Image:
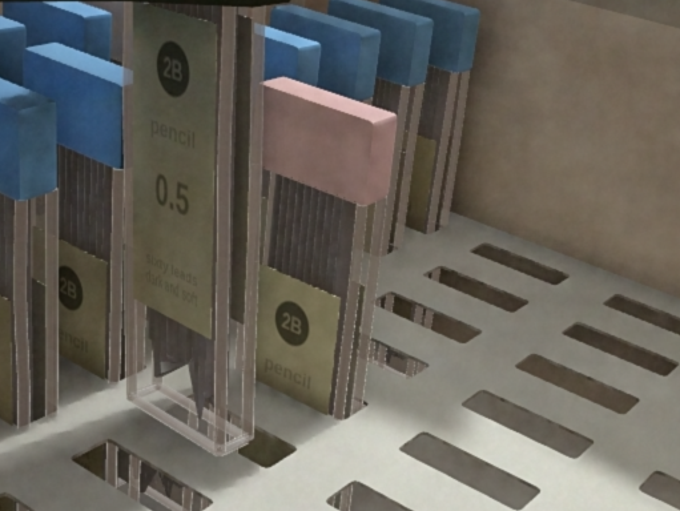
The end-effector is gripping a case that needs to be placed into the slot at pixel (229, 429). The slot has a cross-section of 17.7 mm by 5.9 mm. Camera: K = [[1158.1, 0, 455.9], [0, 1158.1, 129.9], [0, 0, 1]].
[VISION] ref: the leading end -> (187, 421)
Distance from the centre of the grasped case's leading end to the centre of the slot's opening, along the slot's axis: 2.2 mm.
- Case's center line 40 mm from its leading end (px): (192, 98)
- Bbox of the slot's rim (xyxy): [165, 394, 295, 467]
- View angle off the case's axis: 59.3°
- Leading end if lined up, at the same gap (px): (230, 413)
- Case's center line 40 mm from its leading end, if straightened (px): (208, 103)
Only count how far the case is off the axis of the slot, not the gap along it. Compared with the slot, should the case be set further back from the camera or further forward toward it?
Further back
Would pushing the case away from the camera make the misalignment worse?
No
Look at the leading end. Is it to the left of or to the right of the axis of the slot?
Left
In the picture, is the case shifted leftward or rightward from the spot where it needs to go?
It's shifted leftward.
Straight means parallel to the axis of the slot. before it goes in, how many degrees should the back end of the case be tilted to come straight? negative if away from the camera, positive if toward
+2.6°
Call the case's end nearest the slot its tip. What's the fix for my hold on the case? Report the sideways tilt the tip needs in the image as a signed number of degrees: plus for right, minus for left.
-2.7°
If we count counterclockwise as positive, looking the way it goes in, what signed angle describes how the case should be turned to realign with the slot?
6.0°
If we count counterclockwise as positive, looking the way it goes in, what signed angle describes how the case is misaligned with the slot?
-6.0°
